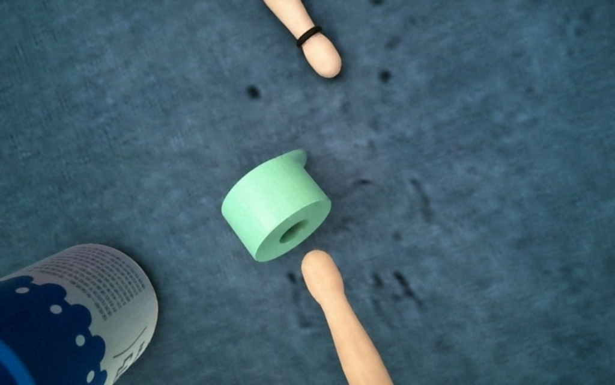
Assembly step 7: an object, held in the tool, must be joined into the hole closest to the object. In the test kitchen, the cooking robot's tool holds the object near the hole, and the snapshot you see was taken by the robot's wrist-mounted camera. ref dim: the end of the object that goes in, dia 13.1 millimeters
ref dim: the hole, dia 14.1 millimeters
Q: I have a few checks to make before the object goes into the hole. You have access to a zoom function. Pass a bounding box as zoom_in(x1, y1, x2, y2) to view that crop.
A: zoom_in(180, 145, 420, 385)
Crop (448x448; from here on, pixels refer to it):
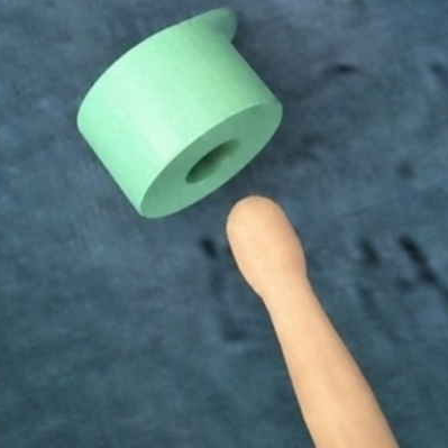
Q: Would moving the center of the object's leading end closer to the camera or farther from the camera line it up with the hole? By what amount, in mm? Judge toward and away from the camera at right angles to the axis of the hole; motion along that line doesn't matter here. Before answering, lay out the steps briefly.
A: Leading end at (244, 199), hole at (213, 161)
Gap along the axis ≈ 11.2 mm
Pushed straight in, it lands at (212, 157)
Its miss has a component of 3.9 px closer to the camera
Scale that way ≈ 1.43 px/mm
Offset = 3.9 / 1.43 = 2.7 mm
Answer: 2.7 mm farther
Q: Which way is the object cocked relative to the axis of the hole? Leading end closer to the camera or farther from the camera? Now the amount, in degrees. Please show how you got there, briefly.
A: If it were straight, the object would be seen about 76° from end-on
It's seen about 85° from end-on
Its tail end leans 85 - 76 = 9° farther from the camera, so its leading end points closer to the camera
Answer: 9° closer
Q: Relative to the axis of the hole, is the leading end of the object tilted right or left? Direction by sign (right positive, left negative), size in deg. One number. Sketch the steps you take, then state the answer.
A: Leading end at (244, 199)
30 mm back along its center line: (307, 339)
If it were straight, that would be at (337, 320)
The difference has a component of 35.7 px left
At about 5.18 px/mm, that's 35.7 / 5.18 = 6.9 mm
Its tail end leans asin(6.9 / 30) = 13° that way, so its leading end points right
Answer: +13
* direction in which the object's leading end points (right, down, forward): [-0.41, -0.89, 0.20]
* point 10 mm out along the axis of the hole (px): (241, 198)
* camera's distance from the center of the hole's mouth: 19.5 cm
